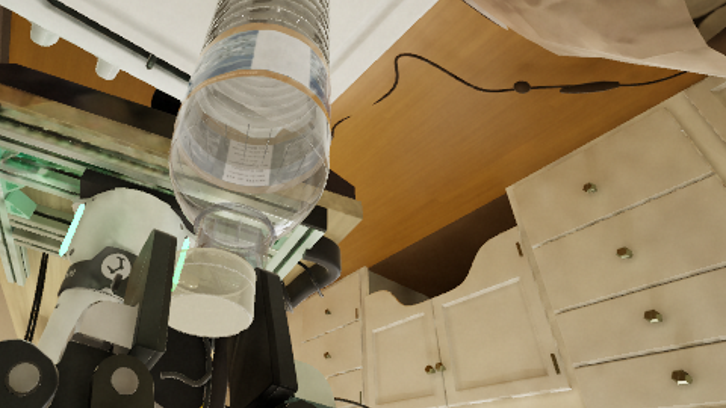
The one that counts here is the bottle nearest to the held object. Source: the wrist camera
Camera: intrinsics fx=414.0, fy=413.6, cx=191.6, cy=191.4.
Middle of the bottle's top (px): [229, 260]
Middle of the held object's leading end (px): [207, 274]
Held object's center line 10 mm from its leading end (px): [204, 306]
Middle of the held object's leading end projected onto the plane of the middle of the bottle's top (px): [215, 238]
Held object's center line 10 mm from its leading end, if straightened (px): [201, 306]
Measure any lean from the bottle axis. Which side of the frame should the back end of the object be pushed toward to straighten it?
Left
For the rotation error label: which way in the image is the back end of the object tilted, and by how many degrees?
Right, 5.0°
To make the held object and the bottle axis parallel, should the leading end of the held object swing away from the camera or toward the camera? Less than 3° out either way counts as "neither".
neither
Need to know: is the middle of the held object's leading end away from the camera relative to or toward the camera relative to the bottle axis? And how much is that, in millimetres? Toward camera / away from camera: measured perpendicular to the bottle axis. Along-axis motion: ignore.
Toward, 11 mm
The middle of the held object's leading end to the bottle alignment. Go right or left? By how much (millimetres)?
Right, 6 mm
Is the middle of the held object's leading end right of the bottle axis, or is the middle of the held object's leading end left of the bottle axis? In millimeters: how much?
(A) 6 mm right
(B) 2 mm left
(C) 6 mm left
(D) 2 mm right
C
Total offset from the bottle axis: 12 mm
